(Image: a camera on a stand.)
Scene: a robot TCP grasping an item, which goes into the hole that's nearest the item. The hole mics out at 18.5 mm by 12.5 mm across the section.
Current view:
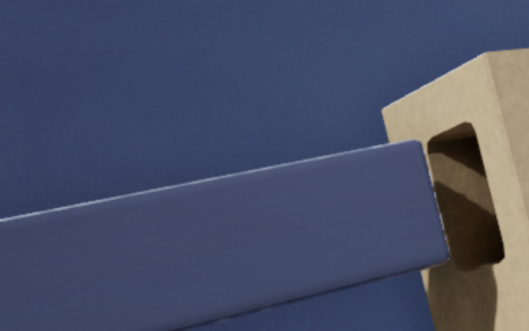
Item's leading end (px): (427, 203)
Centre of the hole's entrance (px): (464, 198)
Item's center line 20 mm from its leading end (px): (263, 240)
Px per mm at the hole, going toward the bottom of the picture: 7.7
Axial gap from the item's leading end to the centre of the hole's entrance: 5.2 mm
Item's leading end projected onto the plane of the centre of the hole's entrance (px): (463, 196)
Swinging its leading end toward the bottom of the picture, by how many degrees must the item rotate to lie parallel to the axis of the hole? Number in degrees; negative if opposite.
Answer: 2
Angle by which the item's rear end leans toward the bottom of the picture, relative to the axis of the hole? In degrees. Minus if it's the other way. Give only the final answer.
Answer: 2
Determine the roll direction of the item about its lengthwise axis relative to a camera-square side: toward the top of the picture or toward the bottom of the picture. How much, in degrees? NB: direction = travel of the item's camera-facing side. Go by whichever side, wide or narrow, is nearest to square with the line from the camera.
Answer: 4° up
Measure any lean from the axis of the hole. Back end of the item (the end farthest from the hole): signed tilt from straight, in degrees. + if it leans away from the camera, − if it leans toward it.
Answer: 13°
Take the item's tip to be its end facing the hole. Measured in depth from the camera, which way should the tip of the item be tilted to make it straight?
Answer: Away from the camera
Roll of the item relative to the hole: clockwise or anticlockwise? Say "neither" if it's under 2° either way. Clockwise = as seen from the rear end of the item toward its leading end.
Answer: neither
